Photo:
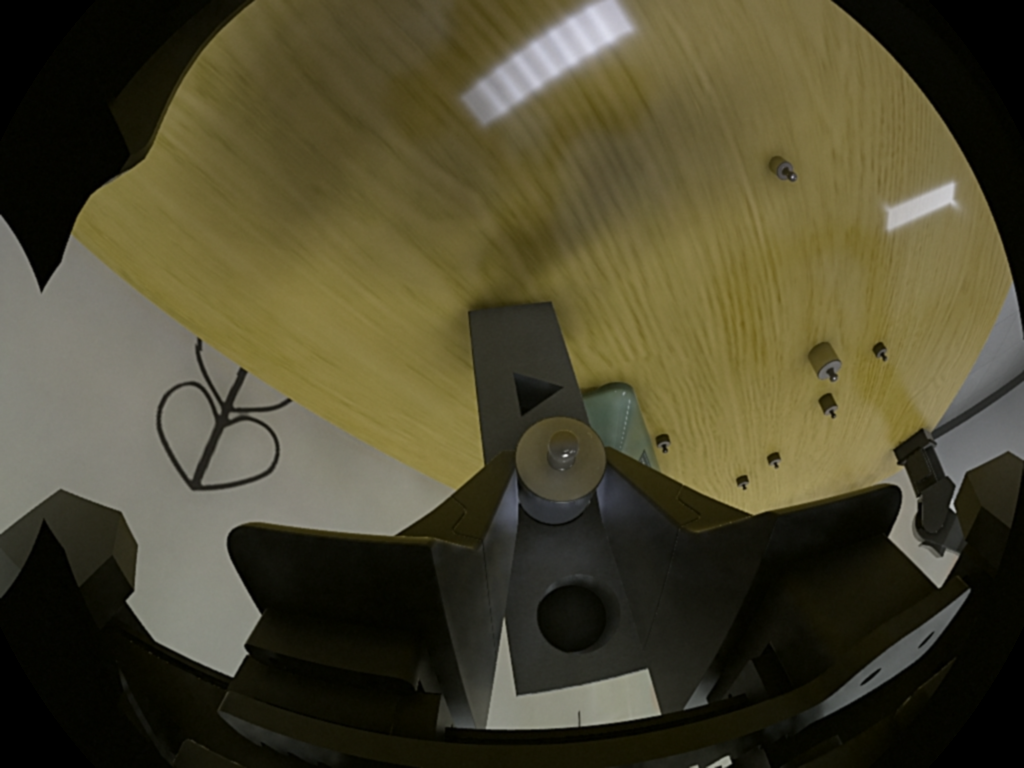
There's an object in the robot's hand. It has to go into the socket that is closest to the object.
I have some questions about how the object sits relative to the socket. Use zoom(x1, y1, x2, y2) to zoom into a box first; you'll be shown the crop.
zoom(460, 380, 640, 560)
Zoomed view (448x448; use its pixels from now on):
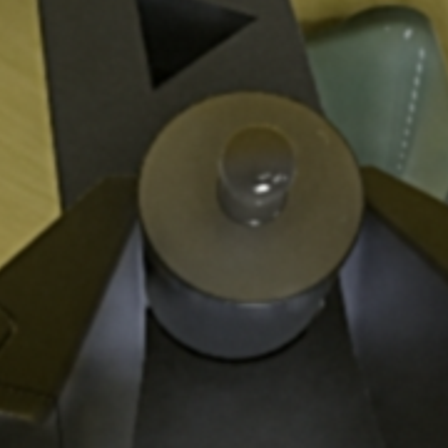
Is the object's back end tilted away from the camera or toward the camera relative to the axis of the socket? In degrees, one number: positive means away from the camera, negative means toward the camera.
-6.4
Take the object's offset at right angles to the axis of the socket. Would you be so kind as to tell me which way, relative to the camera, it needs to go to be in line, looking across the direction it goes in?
Away from the camera
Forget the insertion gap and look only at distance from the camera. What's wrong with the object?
Too close to the camera.
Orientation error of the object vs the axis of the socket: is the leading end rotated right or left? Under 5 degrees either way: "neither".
neither
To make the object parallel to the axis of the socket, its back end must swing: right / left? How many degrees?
Left, 1.2 degrees
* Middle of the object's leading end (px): (234,268)
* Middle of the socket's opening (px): (233,274)
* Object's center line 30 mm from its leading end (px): (254,181)
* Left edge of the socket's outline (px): (141,260)
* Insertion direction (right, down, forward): [0.03, 0.61, 0.79]
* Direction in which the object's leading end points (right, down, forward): [0.04, 0.52, 0.85]
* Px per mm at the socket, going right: 7.5
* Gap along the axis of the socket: 7.6 mm
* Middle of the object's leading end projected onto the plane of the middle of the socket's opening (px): (231,290)
